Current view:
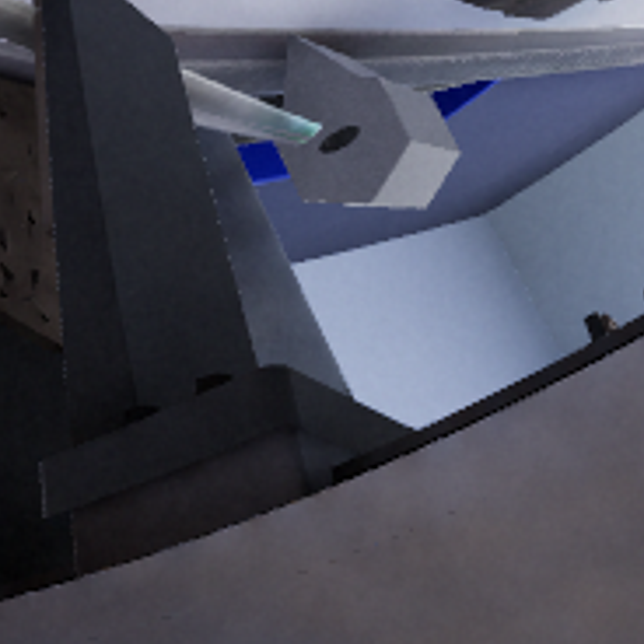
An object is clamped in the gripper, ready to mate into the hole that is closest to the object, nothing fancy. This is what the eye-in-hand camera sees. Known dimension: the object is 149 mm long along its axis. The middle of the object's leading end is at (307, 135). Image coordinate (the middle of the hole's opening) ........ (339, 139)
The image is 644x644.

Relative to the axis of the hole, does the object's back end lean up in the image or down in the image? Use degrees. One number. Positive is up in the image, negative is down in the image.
2
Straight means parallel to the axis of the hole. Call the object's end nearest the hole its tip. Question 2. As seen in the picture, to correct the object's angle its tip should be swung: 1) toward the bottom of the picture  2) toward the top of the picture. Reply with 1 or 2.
2
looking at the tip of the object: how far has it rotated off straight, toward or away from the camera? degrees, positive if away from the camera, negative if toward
-4°
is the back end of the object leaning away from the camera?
yes
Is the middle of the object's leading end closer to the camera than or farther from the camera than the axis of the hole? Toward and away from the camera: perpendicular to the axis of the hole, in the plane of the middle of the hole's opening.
closer
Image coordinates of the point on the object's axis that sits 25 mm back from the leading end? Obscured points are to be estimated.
(249, 118)
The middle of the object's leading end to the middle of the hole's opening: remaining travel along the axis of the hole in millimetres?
31.0 mm
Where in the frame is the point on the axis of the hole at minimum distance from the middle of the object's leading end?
(287, 127)
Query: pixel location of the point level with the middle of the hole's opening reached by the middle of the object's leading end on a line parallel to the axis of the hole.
(357, 146)
